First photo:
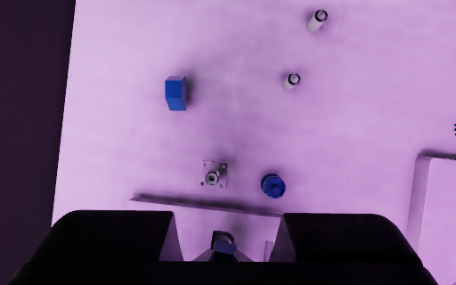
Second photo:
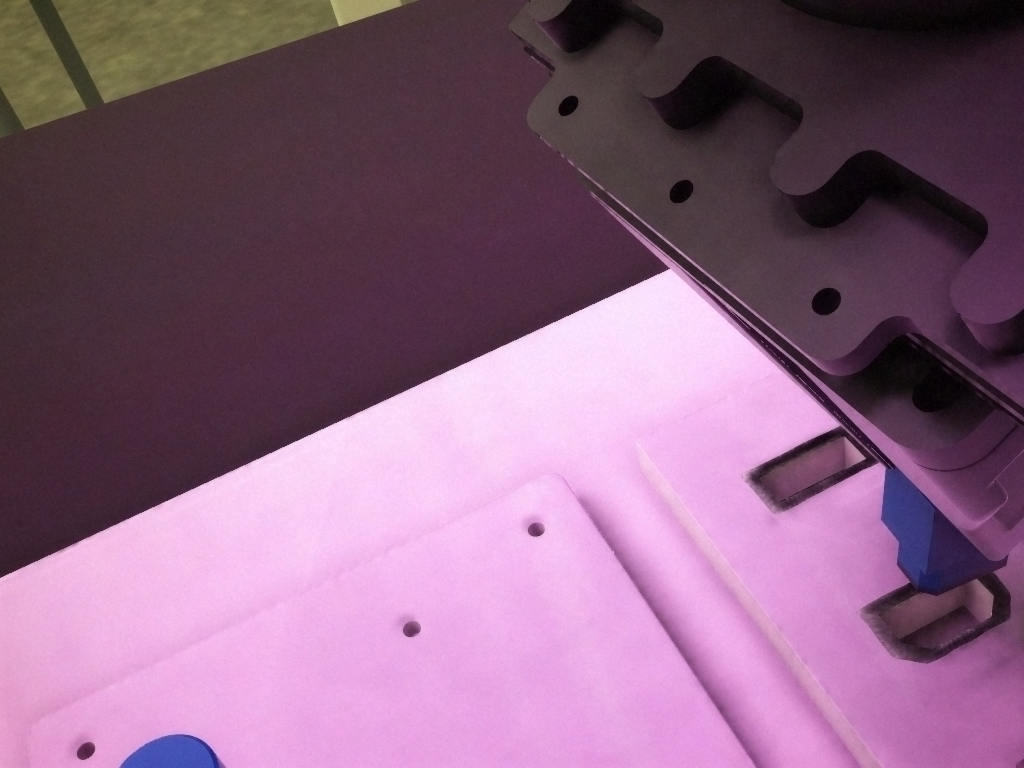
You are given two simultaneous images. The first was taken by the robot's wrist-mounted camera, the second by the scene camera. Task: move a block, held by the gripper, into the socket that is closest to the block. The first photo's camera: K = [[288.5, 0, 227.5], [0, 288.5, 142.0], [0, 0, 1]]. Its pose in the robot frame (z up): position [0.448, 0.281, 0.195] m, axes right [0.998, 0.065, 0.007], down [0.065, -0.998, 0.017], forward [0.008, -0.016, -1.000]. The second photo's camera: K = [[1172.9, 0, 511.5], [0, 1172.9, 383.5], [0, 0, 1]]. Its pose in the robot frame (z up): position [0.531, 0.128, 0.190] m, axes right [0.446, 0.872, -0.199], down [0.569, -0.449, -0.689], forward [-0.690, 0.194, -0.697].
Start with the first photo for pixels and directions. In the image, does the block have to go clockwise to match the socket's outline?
No.
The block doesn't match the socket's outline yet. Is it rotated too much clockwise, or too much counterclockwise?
It's rotated too much clockwise.
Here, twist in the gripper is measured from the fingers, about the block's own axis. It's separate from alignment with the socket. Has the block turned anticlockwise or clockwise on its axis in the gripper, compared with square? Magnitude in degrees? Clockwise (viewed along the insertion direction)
Clockwise, 9.5°
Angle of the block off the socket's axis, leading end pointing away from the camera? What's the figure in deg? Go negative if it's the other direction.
1.9
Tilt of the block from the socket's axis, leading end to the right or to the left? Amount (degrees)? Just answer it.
Left, 0.7°
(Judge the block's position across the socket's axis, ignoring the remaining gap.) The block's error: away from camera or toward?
Toward the camera.
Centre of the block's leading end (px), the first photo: x=222, y=254
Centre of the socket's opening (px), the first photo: x=222, y=249
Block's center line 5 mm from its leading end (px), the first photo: x=222, y=257
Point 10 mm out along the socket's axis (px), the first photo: x=222, y=256
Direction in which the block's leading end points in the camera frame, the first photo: [-0.02, 0.02, 1.00]
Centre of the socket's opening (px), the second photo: x=942, y=611
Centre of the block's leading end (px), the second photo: x=956, y=562
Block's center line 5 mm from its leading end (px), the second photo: x=959, y=543
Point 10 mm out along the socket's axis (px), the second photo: x=945, y=576
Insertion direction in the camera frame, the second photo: [0.20, 0.69, 0.70]
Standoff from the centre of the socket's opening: 12.2 mm
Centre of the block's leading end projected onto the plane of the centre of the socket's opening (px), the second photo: x=951, y=605
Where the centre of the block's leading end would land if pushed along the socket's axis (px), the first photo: x=222, y=246
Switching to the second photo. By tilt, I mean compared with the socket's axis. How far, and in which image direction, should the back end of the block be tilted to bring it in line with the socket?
1.8° to the left
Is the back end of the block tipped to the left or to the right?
right
